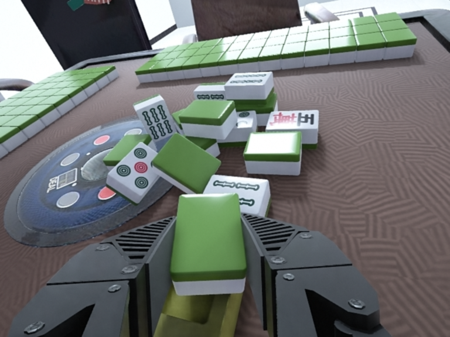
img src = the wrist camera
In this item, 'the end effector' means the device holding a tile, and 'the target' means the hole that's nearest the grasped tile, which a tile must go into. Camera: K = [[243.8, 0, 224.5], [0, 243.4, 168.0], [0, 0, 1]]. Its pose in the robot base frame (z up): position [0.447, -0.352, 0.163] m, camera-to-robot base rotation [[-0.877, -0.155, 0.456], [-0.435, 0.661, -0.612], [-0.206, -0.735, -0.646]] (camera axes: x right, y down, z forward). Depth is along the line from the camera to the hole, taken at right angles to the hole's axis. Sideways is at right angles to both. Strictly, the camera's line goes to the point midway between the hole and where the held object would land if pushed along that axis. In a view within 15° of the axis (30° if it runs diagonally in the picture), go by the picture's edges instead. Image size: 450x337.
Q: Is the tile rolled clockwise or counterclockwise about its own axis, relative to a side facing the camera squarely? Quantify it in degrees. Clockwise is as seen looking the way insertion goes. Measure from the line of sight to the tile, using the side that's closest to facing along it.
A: 4 degrees clockwise
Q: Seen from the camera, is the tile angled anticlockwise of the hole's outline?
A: Yes
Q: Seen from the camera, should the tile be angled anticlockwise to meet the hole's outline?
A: No
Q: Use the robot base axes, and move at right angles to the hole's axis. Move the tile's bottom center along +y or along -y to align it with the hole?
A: +y
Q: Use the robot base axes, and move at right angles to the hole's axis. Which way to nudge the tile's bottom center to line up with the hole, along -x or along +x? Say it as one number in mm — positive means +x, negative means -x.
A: 8.6
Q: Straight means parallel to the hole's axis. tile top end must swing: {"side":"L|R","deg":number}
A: {"side":"L","deg":11}
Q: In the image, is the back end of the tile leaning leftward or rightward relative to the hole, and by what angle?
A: Rightward, 11°
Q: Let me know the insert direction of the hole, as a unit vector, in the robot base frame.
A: [0.00, 0.00, -1.00]
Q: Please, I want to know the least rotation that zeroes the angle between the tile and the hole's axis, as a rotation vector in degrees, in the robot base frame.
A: [-6, 11, 0]
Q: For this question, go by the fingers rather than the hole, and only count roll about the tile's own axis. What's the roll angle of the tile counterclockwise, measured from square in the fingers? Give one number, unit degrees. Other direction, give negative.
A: -1
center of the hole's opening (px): [191, 270]
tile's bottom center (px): [210, 251]
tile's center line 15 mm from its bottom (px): [209, 237]
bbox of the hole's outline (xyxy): [145, 231, 231, 325]
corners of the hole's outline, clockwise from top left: [181, 231], [231, 238], [206, 325], [145, 308]
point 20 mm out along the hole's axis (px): [181, 253]
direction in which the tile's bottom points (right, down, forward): [0.00, 0.76, 0.65]
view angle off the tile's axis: 30 degrees
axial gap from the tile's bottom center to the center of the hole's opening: 7.0 mm
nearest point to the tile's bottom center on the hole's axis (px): [188, 265]
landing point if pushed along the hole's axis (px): [213, 257]
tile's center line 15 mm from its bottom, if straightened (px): [203, 238]
